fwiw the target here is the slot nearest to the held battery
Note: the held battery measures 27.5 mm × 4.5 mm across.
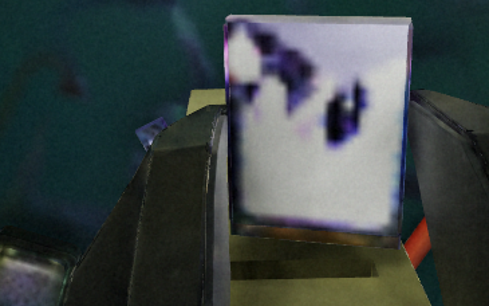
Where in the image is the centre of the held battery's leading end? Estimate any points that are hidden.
[314, 237]
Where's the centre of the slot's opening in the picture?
[289, 269]
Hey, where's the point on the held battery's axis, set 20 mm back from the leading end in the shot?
[315, 121]
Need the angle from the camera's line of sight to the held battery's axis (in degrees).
61
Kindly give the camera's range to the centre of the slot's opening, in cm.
11.9 cm
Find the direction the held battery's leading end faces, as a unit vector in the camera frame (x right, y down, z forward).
[0.02, 0.95, 0.30]
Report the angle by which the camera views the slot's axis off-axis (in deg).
58
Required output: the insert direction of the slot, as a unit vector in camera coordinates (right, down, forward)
[0.03, 0.95, 0.31]
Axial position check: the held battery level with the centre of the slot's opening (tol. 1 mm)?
no
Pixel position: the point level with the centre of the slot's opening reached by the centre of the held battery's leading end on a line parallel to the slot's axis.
[313, 272]
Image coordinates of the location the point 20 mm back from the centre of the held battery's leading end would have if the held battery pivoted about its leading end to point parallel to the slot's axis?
[315, 121]
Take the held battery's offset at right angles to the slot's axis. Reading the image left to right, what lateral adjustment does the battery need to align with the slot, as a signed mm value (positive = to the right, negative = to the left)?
-4 mm
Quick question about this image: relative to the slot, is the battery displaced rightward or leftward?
It's displaced rightward.
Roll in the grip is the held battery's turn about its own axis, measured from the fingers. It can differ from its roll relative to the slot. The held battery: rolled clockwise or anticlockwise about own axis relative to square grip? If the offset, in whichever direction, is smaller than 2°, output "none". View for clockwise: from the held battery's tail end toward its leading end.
clockwise
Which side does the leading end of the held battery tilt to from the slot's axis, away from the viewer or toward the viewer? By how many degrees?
0°
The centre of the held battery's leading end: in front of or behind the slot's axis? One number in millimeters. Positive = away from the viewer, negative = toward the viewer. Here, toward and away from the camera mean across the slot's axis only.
-1
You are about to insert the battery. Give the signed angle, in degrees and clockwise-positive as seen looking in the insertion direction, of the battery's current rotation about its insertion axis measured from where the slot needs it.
+12°
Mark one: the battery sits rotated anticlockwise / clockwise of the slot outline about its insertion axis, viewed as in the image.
clockwise
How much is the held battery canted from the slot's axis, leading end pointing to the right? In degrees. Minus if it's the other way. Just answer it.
0
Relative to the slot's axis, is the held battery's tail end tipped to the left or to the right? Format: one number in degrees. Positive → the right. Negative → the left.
0
